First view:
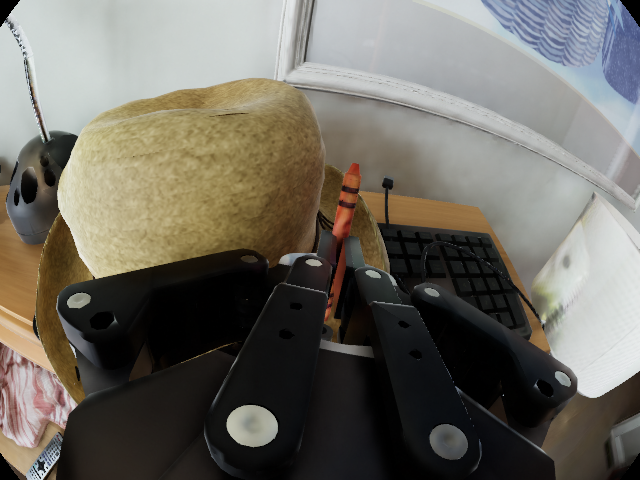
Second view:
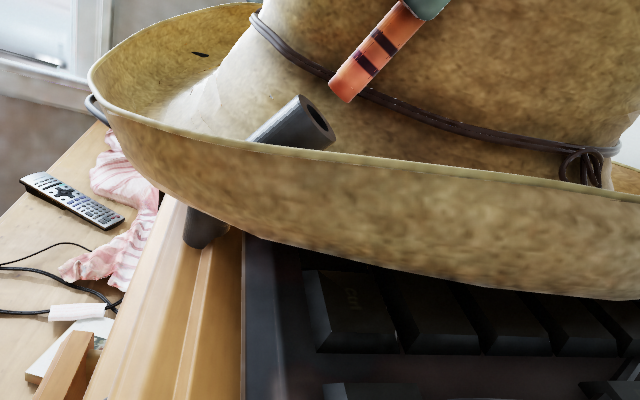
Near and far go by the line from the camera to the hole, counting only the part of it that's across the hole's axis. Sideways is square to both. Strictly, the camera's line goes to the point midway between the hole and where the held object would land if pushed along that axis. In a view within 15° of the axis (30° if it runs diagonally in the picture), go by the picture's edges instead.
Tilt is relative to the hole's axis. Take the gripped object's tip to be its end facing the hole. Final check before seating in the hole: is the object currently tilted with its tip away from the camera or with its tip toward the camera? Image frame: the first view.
It is tilted with its tip 8° away from the camera.
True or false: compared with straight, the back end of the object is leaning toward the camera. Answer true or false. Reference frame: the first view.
true
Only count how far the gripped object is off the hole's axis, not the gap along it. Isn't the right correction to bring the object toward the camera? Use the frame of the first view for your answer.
No
